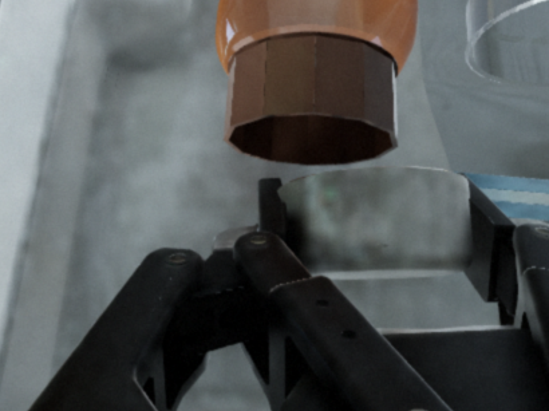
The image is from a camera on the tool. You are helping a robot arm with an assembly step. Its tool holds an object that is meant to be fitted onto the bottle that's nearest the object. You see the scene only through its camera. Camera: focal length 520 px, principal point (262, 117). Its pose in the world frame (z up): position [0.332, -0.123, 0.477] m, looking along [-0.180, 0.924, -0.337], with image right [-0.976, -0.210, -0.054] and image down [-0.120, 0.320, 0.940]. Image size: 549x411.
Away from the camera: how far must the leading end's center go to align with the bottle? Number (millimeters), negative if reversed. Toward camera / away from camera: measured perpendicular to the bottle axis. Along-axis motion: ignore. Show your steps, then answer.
Leading end at (369, 189), bottle at (309, 143)
Gap along the axis ≈ 8.9 mm
Pushed straight on, it lands at (368, 159)
Its miss has a component of 15.1 px farther from the camera
Scale that way ≈ 0.98 px/mm
Offset = 15.1 / 0.98 = 15.4 mm
So: -15.4
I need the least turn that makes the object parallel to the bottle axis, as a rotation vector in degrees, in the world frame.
[-1, 4, 0]
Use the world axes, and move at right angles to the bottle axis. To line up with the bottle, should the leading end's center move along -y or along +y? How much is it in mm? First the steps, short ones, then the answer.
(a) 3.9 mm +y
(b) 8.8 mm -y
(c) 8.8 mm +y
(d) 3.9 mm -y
Move right ≈ -17.0 mm, along [-0.94, -0.34, 0.00]
Move farther from the camera ≈ -15.5 mm, along [-0.34, 0.94, 0.00]
y: -17.0 × -0.34 + -15.5 × 0.94 = -8.8 mm
So: b
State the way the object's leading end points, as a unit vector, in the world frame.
[0.06, 0.02, -1.00]
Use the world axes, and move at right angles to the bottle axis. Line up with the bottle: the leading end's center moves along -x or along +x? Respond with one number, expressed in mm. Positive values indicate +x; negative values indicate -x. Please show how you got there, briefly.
Move right ≈ -17.0 mm, along [-0.94, -0.34, 0.00]
Move farther from the camera ≈ -15.5 mm, along [-0.34, 0.94, 0.00]
x: -17.0 × -0.94 + -15.5 × -0.34 = 21.2 mm
So: 21.2
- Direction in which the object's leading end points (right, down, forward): [-0.01, -0.94, 0.34]
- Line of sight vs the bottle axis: 73°
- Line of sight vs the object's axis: 78°
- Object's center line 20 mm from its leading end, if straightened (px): (370, 259)
